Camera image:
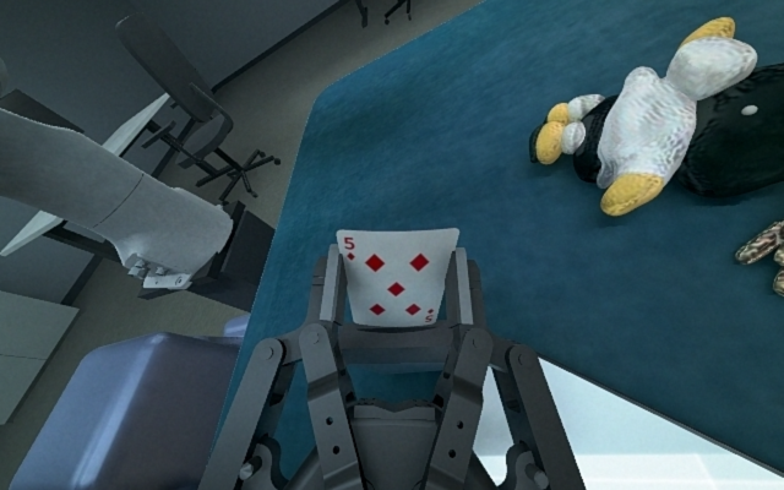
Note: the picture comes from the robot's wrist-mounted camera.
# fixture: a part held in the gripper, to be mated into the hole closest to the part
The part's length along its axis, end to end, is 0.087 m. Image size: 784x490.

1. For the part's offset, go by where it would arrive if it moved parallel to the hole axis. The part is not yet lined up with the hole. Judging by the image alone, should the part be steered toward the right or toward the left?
Toward the right

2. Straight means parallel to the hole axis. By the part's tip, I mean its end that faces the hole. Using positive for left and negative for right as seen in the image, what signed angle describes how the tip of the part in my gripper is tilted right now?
4°

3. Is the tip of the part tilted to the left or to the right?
The tip is tilted to the left.

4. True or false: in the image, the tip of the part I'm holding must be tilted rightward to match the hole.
True

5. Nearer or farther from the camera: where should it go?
nearer
